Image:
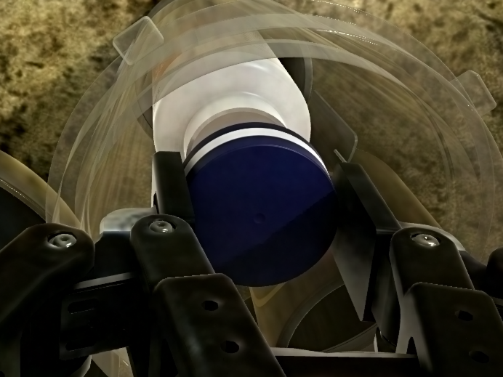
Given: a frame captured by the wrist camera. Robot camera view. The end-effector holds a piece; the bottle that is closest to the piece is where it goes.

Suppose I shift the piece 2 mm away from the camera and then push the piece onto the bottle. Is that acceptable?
No. That move goes the wrong way. Shift the piece 2 mm towards the camera. Then push it straight on.
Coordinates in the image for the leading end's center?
[251, 193]
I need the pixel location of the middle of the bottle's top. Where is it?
[240, 159]
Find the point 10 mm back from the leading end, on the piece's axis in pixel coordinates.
[257, 211]
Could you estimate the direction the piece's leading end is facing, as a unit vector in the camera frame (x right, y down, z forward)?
[0.00, -0.29, 0.96]
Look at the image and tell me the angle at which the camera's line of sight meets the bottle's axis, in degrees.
25.1°
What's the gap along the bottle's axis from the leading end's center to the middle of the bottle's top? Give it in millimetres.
18 mm
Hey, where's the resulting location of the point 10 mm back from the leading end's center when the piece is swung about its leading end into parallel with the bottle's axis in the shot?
[257, 211]
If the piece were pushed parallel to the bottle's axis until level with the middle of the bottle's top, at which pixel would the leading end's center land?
[242, 164]
